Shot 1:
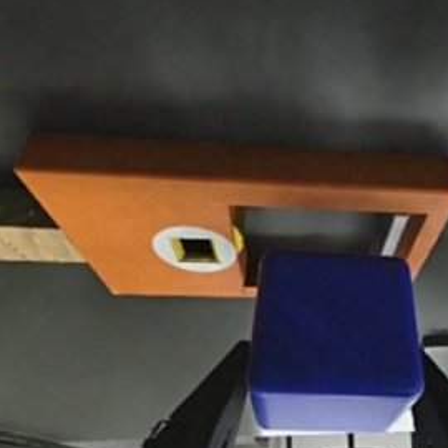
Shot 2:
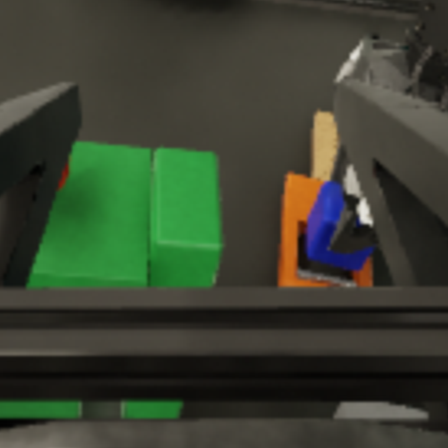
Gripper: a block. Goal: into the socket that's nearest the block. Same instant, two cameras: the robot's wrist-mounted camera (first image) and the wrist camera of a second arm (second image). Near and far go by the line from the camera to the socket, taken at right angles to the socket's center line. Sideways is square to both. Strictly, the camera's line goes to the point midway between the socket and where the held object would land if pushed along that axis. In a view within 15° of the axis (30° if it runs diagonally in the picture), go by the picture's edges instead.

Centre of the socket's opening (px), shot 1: (322, 255)
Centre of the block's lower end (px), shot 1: (330, 285)
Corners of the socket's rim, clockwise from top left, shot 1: (226, 205), (427, 214), (390, 290), (242, 286)
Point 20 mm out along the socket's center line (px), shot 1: (323, 311)
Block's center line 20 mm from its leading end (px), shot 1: (330, 344)
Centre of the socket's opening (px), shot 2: (327, 253)
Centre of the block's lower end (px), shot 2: (332, 245)
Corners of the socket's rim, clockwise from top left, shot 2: (298, 219), (357, 231), (360, 291), (295, 277)
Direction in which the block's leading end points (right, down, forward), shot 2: [-0.23, 0.79, 0.58]
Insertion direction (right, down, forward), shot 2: [-0.15, 0.78, 0.60]
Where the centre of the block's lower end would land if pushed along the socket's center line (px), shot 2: (328, 256)
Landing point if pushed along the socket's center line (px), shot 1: (330, 255)
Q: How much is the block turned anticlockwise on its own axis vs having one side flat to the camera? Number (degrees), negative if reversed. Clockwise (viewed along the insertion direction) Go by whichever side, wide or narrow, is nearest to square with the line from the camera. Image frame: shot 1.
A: -6
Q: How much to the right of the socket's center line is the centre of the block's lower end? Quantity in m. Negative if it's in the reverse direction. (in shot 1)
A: 0.0023
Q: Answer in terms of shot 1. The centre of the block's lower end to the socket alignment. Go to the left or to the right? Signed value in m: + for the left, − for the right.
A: 0.0023
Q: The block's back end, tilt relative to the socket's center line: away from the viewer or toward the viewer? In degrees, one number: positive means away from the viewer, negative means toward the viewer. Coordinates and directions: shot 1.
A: -4
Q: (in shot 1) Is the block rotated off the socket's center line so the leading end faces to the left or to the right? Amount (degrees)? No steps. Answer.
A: 1° right
